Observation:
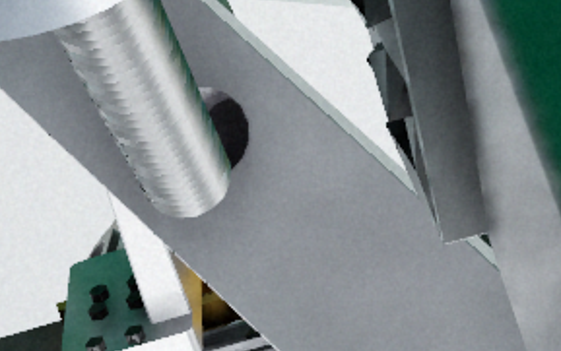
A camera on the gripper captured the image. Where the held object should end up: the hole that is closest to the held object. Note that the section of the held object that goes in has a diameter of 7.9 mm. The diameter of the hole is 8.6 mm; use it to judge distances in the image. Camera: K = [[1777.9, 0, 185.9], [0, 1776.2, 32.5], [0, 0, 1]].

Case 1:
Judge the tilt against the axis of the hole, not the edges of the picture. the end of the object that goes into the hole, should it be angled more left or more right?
left
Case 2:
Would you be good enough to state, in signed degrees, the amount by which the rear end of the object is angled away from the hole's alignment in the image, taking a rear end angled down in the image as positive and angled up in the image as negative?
-22.3°
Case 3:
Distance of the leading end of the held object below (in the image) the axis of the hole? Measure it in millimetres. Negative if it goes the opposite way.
3.9
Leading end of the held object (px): (186, 175)
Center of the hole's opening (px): (203, 133)
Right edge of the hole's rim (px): (249, 133)
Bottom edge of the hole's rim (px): (203, 179)
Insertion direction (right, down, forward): [0.16, 0.07, 0.98]
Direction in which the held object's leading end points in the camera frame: [0.18, 0.44, 0.88]
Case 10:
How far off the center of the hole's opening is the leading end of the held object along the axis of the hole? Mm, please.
Can't tell exactly from nearly end-on: probably 0 to 15 mm. A side view would help.
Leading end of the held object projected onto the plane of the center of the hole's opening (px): (206, 174)
